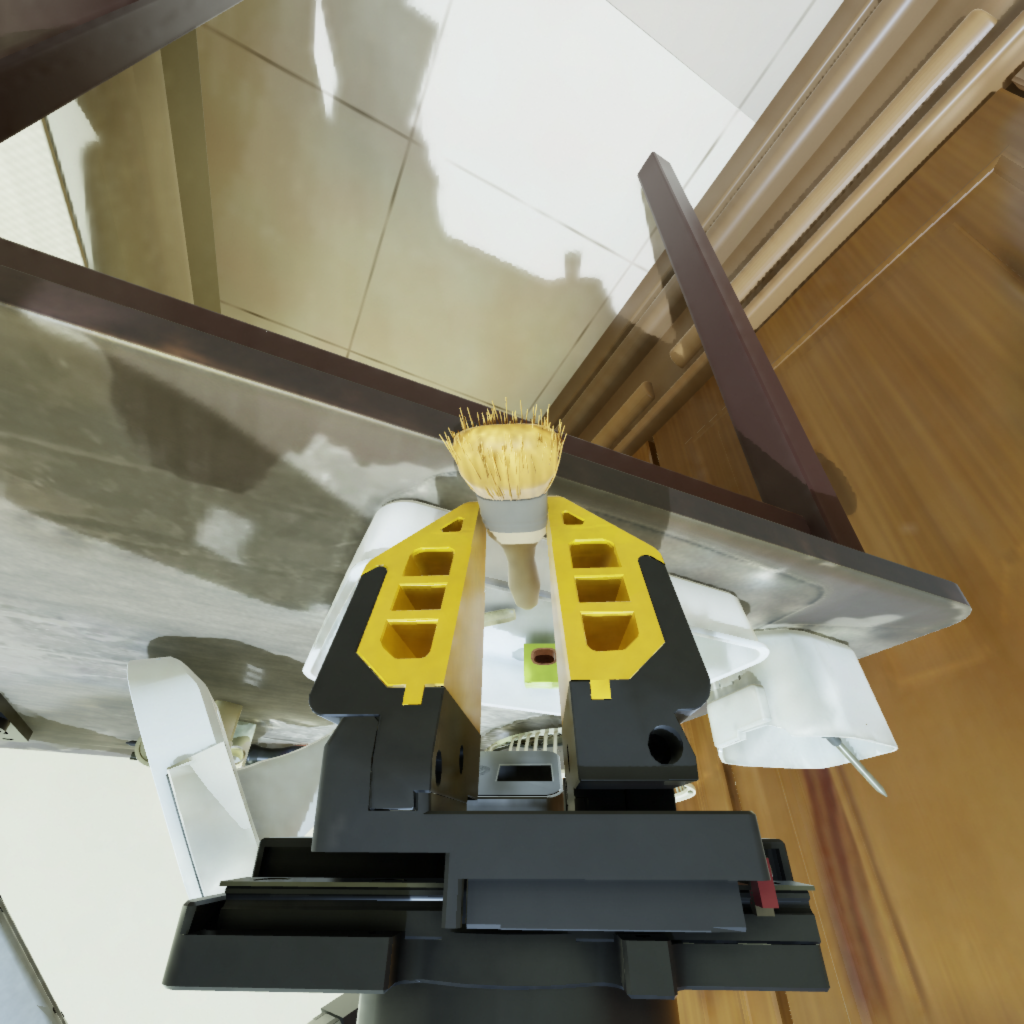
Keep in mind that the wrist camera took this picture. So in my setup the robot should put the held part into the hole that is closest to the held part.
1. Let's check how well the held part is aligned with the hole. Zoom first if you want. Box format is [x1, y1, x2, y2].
[470, 570, 580, 680]
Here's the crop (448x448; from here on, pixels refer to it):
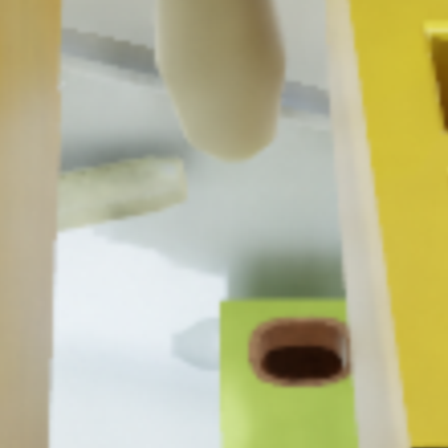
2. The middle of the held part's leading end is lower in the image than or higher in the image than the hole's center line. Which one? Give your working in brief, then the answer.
Leading end at (233, 143), hole at (302, 351)
Gap along the axis ≈ 128.1 mm
Pushed straight in, it lands at (251, 336)
Its miss has a component of 15.6 px toward the top of the picture
Scale that way ≈ 6.19 px/mm
Offset = 15.6 / 6.19 = 2.5 mm
So: Higher
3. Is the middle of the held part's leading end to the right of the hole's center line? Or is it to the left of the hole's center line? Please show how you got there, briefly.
Leading end at (233, 143), hole at (302, 351)
Gap along the axis ≈ 128.1 mm
Pushed straight in, it lands at (251, 336)
Its miss has a component of 50.5 px to the left
Scale that way ≈ 6.04 px/mm
Offset = 50.5 / 6.04 = 8.4 mm
So: Left
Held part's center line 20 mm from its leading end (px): (226, 92)
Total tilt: 1°
